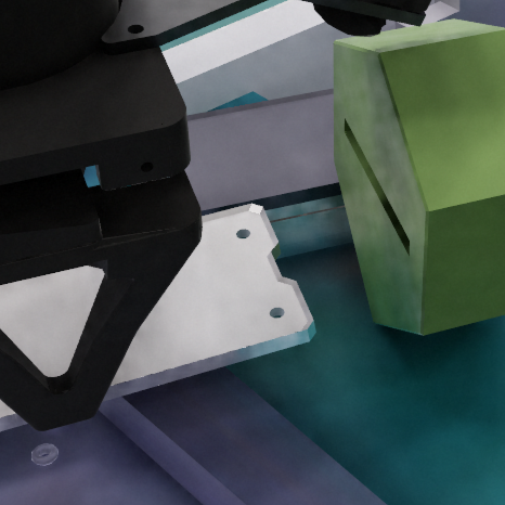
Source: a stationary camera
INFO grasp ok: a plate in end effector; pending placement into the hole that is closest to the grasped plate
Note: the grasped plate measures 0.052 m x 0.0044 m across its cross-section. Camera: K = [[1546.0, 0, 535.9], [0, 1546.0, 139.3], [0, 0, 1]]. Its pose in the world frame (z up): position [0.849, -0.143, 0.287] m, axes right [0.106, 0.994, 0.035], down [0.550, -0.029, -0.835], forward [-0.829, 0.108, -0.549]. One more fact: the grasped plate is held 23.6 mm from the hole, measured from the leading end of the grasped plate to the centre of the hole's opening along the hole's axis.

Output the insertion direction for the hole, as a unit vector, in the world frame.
[-0.30, 0.95, 0.00]
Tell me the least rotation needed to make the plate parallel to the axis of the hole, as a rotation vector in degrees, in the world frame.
[-3, -1, 0]
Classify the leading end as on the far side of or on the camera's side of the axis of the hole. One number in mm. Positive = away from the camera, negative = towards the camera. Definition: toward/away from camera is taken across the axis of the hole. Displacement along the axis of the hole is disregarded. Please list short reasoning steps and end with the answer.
Leading end at (288, 266), hole at (375, 183)
Gap along the axis ≈ 23.6 mm
Pushed straight in, it lands at (372, 247)
Its miss has a component of 16.5 px away from the camera
Scale that way ≈ 0.93 px/mm
Offset = 16.5 / 0.93 = 17.7 mm
Answer: 17.7
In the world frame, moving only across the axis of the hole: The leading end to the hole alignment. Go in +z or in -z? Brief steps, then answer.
Move down in the image ≈ -16.5 mm, along [0.58, 0.19, -0.79]
Move away from the camera ≈ -17.8 mm, along [-0.76, -0.24, -0.61]
z: -16.5 × -0.79 + -17.8 × -0.61 = 23.9 mm
Answer: +z
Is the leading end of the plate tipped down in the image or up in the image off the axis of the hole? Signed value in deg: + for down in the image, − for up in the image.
-2
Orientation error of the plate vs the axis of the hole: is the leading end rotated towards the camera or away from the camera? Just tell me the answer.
towards
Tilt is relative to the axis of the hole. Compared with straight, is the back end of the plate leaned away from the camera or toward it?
Away from the camera
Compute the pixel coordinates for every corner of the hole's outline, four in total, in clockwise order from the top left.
(344, 116), (409, 241), (409, 256), (344, 131)
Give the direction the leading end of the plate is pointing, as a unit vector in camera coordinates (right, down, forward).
[0.91, -0.24, 0.33]
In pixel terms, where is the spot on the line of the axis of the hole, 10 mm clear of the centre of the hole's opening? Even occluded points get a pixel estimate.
(339, 191)
